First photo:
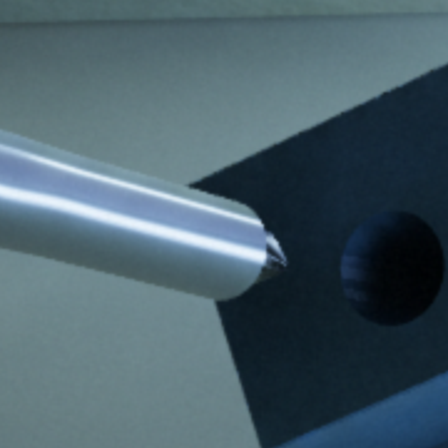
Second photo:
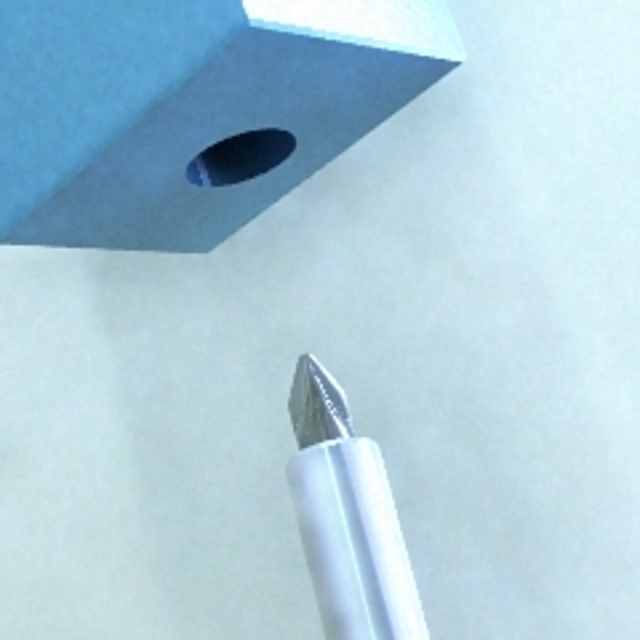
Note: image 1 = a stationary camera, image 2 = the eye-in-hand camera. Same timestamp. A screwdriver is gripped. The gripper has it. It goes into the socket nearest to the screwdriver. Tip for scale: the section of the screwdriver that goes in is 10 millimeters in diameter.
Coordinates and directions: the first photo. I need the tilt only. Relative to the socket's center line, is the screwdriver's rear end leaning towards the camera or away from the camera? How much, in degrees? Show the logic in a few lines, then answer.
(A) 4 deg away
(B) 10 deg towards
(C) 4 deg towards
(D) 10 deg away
If it were straight, the screwdriver would be seen about 29° from end-on
It's seen about 33° from end-on
Its rear end leans 33 - 29 = 4° away from the camera, so its leading end points towards the camera
Answer: A
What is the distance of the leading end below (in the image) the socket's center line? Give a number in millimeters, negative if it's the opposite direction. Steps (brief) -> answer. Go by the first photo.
Leading end at (284, 267), socket at (392, 268)
Gap along the axis ≈ 22.3 mm
Pushed straight in, it lands at (383, 285)
Its miss has a component of 18.8 px down in the image
Scale that way ≈ 9.35 px/mm
Offset = 18.8 / 9.35 = 2.0 mm
Answer: +2.0
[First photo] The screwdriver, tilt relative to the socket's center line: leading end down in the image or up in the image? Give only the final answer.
down
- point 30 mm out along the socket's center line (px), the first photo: (257, 241)
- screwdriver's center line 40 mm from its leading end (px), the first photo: (60, 205)
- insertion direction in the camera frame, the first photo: [0.40, 0.13, 0.91]
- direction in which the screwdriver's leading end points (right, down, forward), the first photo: [0.46, 0.18, 0.87]
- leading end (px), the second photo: (304, 354)
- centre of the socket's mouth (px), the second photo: (241, 158)
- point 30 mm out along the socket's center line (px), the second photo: (328, 416)
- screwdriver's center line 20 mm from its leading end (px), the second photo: (351, 536)
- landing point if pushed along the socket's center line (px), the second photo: (240, 166)
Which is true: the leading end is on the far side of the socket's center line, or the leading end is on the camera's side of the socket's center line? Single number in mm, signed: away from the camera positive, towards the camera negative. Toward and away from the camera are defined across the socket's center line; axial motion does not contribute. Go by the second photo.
+2.1
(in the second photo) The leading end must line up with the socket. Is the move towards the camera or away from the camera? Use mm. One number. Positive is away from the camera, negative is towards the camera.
-2.1
